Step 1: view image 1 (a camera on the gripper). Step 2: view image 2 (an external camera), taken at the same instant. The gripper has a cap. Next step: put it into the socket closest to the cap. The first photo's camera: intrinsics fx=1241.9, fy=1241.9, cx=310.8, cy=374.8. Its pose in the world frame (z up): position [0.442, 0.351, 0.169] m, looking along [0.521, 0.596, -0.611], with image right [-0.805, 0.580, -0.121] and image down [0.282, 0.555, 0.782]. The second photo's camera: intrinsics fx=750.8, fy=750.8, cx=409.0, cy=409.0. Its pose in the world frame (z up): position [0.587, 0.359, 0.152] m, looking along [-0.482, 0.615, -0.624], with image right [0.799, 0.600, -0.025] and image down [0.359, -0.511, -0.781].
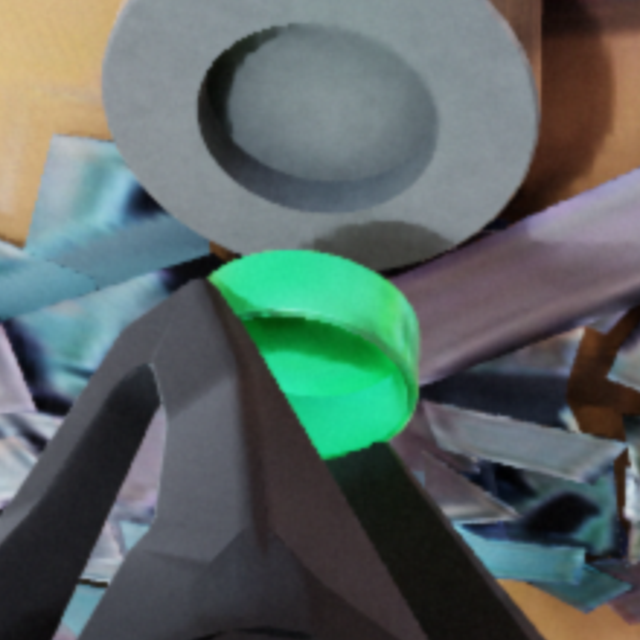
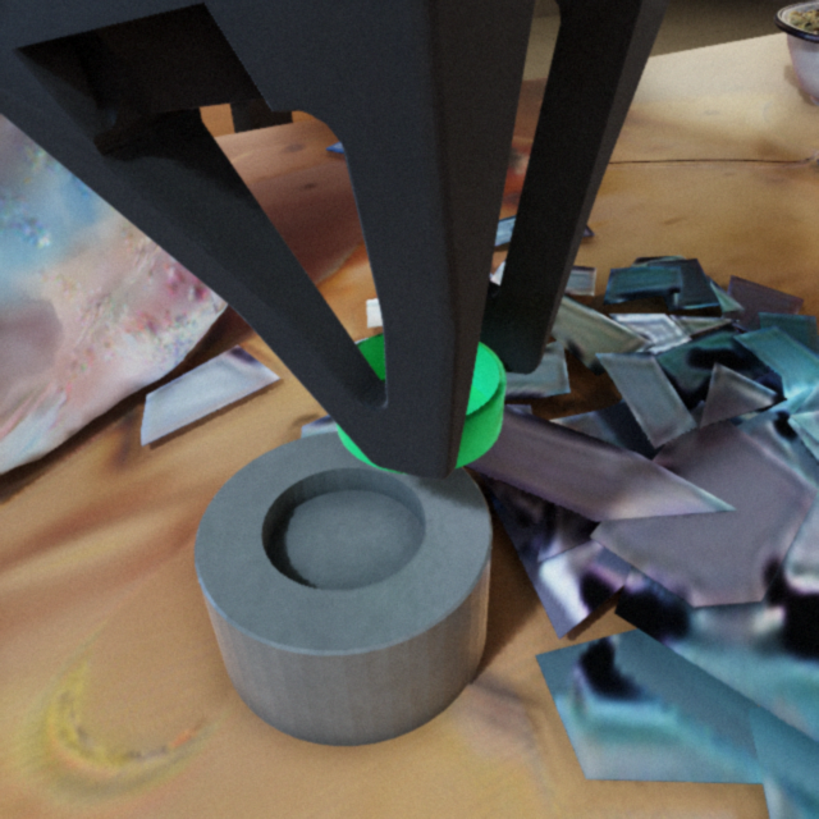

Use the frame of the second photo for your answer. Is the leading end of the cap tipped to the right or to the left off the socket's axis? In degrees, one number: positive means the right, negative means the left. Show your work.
Leading end at (419,422)
10 mm back along its center line: (418,377)
If it were straight, that would be at (418,377)
The difference has a component of 0.2 px to the left
At about 5.82 px/mm, that's 0.2 / 5.82 = 0.0 mm
Its tail end leans asin(0.0 / 10) = 0° that way
Final answer: 0
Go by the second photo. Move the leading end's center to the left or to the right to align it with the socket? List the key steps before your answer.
Leading end at (419,422), socket at (344,523)
Gap along the axis ≈ 20.0 mm
Pushed straight in, it lands at (421,501)
Its miss has a component of 78.2 px to the right
Scale that way ≈ 5.17 px/mm
Offset = 78.2 / 5.17 = 15.1 mm
Final answer: left
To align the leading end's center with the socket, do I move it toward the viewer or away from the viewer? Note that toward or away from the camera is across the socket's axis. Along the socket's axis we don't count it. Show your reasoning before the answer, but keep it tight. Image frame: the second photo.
The second photo: leading end at (419,422), socket at (344,523)
The first photo: leading end at (306,323), socket at (316,125)
Let g be the gap along the axis, d the offset away from the second photo's camera, and s the offset to the right in the second photo
s ≈ 15.1 mm
In the second photo it looks 16.1 mm out along the axis: 0.68 g + 0.73 d - 0.06 s = 16.1
In the first photo it looks 3.1 mm across the axis (right is positive): 1.0 d - 0.09 s = 3.1
Solving: g = 20.2 mm, d = 4.5 mm
Final answer: toward
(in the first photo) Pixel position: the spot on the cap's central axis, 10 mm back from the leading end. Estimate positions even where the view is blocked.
(296,385)
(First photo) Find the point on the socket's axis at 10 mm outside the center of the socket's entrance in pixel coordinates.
(307,179)
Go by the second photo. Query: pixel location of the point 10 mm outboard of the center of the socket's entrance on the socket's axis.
(339,486)
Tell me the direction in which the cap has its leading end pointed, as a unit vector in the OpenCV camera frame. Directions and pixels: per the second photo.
[0.03, 0.78, 0.62]
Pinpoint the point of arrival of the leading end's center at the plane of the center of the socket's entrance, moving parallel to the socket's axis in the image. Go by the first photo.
(323,214)
